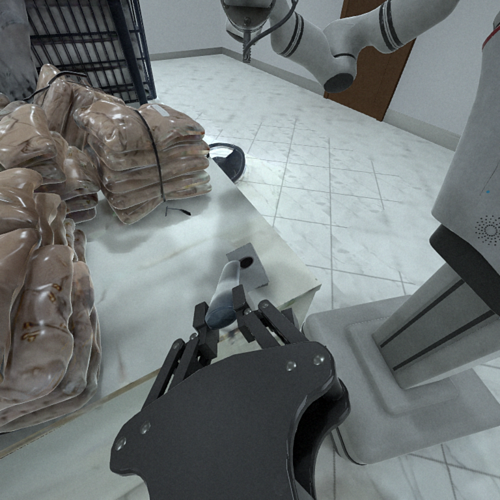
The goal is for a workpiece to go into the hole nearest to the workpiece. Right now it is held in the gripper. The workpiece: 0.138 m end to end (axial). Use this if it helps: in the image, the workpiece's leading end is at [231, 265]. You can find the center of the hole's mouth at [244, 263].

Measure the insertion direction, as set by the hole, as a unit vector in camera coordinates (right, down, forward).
[0.07, 0.03, 1.00]
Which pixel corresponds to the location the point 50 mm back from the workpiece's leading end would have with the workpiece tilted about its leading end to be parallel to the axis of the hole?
[224, 267]
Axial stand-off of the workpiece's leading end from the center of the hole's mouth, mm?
Hard to tell from nearly end-on: probably 5 to 34 mm. A look from the side would help.
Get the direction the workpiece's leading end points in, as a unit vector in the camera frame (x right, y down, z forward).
[-0.03, -0.16, 0.99]
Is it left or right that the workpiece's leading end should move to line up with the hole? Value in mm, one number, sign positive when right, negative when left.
13
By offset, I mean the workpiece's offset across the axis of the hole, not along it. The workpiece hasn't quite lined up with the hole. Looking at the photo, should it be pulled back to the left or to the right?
It should be pulled back to the right.
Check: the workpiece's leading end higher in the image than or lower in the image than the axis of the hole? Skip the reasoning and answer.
lower
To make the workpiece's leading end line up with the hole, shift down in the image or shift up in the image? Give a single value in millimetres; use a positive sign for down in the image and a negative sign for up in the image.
-3
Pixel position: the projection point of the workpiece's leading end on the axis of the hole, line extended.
[243, 263]
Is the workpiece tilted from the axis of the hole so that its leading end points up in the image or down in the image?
up
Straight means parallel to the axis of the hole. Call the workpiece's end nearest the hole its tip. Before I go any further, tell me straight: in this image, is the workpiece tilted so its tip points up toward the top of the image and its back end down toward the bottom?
Yes
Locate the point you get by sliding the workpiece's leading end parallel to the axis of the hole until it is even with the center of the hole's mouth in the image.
[233, 265]
